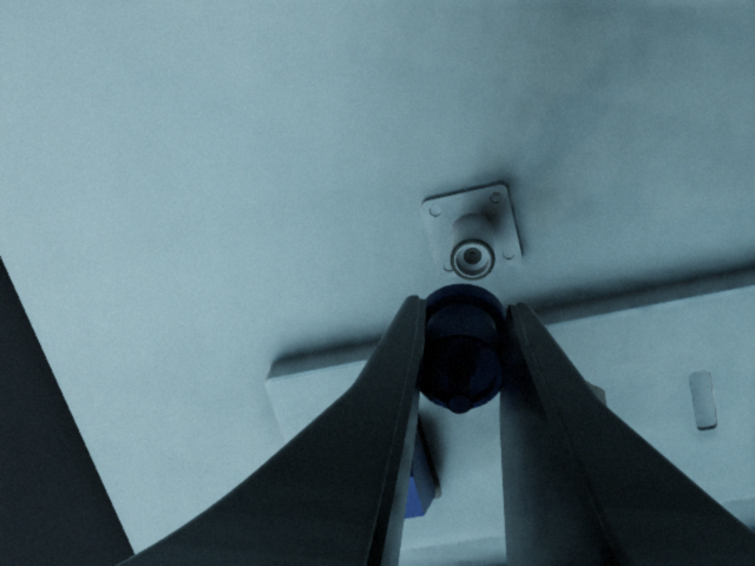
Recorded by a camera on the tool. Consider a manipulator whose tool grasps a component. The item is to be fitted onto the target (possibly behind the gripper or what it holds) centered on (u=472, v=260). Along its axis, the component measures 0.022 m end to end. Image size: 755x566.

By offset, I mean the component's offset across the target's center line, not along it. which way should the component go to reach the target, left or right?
right
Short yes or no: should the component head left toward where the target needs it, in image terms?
No
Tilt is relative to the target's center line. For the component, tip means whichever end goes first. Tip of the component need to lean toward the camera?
No
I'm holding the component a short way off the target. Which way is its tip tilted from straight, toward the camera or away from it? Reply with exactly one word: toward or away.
toward
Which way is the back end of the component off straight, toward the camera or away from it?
Away from the camera, by 6°.
